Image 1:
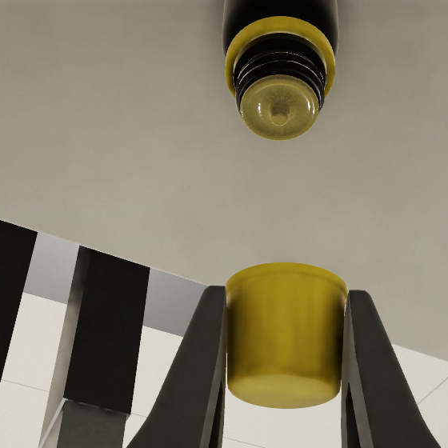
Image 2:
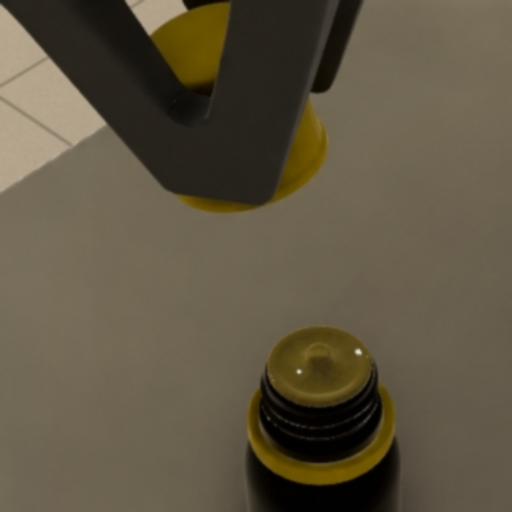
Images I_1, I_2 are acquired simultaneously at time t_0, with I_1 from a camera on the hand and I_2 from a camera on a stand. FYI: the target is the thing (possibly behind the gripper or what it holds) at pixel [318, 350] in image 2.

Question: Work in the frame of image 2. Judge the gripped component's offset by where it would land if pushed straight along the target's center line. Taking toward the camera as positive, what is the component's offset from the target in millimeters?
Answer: -1.4 mm
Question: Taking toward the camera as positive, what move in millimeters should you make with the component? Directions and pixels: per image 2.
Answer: 1.4 mm
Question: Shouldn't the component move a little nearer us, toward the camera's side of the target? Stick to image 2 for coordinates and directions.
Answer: Yes
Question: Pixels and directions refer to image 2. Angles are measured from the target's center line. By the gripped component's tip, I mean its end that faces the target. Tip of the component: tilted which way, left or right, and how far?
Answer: 13° to the right
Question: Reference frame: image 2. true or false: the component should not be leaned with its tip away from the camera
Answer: false
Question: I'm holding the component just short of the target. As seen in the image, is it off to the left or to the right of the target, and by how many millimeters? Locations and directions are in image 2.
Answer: To the left, 8.2 mm
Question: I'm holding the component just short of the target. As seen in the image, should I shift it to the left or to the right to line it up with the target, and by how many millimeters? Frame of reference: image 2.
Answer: To the right, 8.2 mm
